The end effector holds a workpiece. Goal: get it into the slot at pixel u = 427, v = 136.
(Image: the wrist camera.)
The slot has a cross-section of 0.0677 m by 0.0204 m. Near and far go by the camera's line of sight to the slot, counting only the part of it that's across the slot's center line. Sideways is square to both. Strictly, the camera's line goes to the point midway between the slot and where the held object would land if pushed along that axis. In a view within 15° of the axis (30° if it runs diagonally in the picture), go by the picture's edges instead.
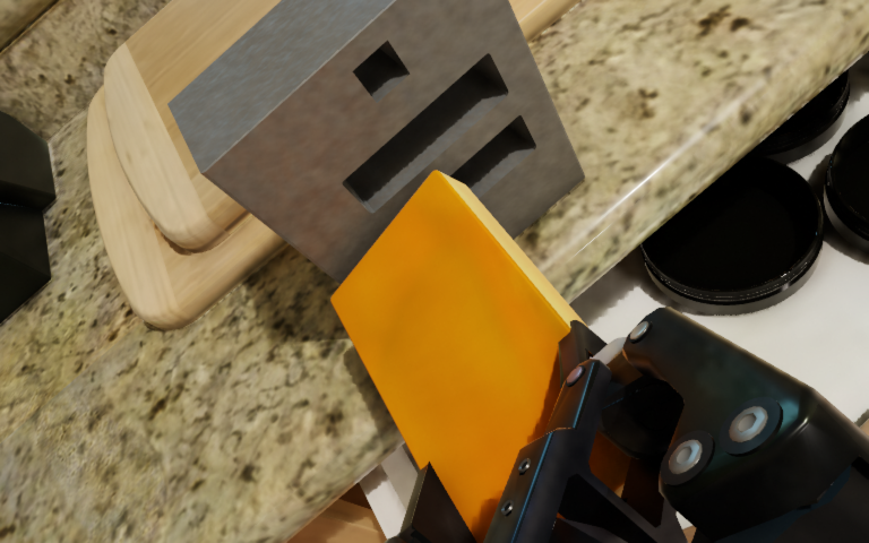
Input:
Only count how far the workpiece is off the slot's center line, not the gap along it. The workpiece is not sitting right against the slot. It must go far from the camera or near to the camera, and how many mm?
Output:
Near to the camera, by 20.2 mm.
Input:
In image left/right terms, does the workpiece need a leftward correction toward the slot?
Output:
No
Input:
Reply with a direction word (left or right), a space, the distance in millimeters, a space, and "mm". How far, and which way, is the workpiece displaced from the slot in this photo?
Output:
left 34.4 mm
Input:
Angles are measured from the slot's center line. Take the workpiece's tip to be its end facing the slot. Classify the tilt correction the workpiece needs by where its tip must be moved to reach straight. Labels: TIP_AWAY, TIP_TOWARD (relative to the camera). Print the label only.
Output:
TIP_AWAY
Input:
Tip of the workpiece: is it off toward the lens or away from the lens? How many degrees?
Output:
Toward the lens, 7°
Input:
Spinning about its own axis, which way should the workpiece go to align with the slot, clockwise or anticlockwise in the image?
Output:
It should go clockwise.
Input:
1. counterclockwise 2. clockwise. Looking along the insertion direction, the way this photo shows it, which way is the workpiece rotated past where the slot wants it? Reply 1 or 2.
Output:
1
